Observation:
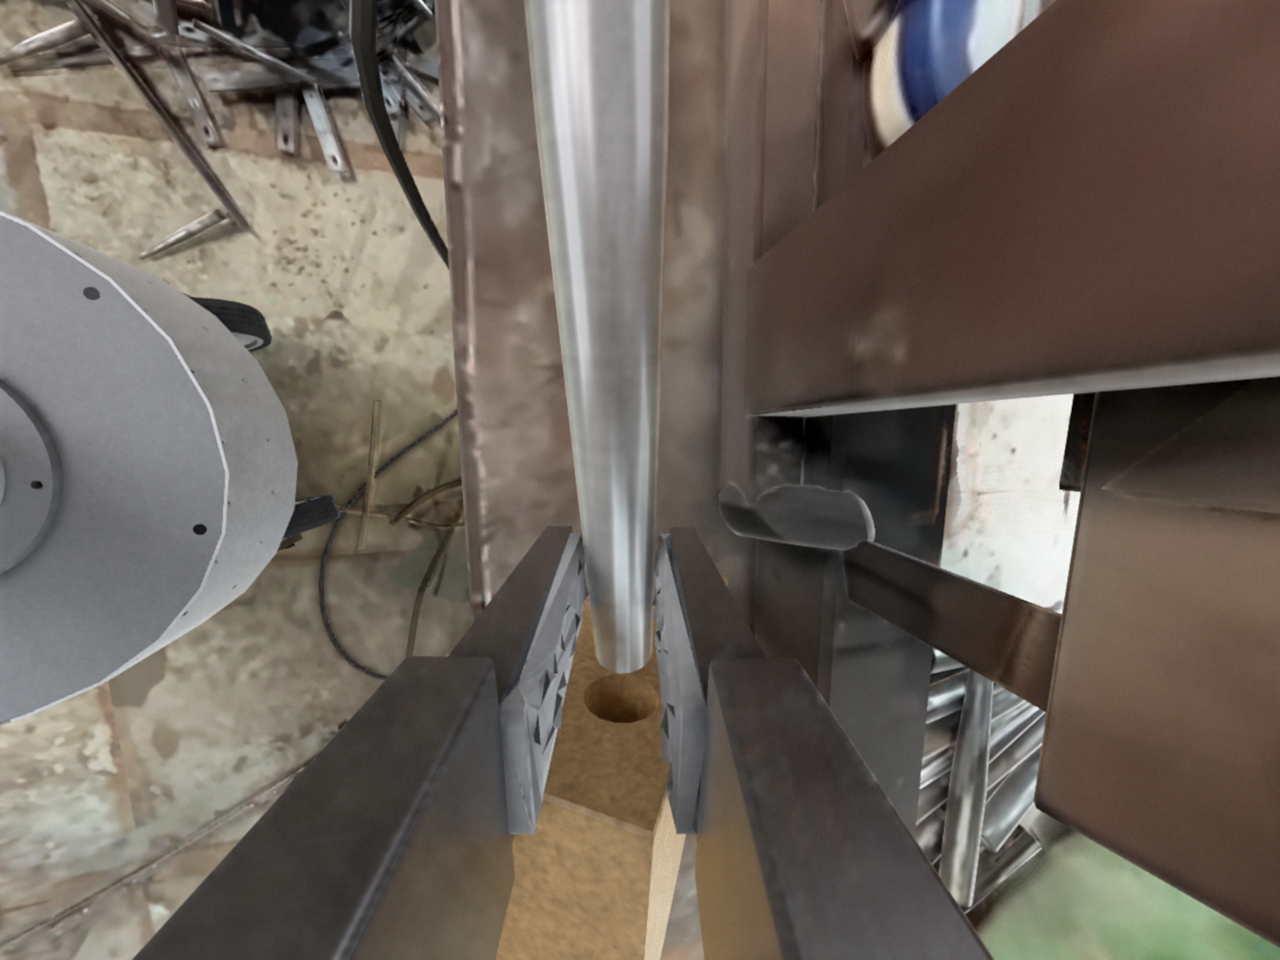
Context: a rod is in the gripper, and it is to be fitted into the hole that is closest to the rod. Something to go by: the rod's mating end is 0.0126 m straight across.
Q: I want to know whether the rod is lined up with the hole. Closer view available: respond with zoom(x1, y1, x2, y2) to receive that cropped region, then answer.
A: zoom(440, 380, 870, 810)
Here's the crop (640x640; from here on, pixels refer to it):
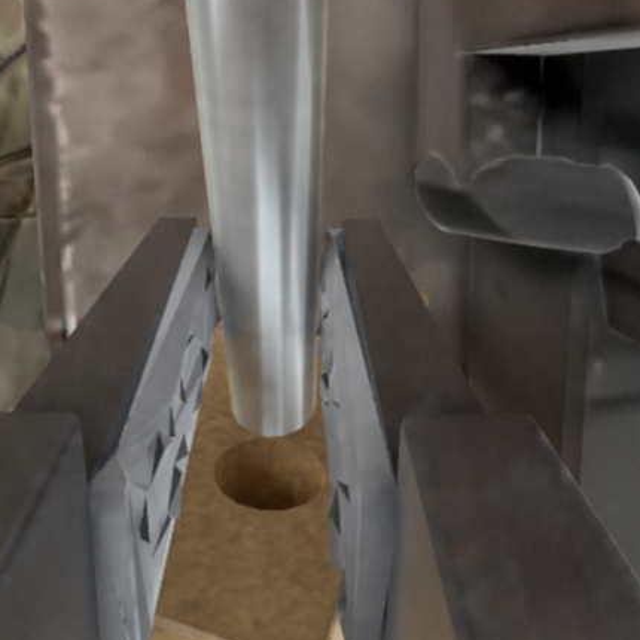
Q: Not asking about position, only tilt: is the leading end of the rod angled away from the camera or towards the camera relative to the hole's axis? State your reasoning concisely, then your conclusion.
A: If it were straight, the rod would be seen about 60° from end-on
It's seen about 43° from end-on
Its rear end leans 60 - 43 = 17° towards the camera, so its leading end points away from the camera
Answer: away
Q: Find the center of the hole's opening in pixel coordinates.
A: [269, 471]
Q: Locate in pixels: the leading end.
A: [274, 410]
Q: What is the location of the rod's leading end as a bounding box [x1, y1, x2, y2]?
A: [233, 379, 315, 445]
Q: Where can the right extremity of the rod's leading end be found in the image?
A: [316, 410]
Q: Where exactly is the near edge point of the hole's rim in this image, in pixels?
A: [267, 511]
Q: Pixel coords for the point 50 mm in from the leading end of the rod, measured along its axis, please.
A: [259, 40]
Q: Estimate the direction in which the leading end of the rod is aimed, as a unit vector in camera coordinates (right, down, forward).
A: [0.02, 0.92, 0.40]
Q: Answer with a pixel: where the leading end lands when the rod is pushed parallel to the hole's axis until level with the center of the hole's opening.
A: [270, 473]
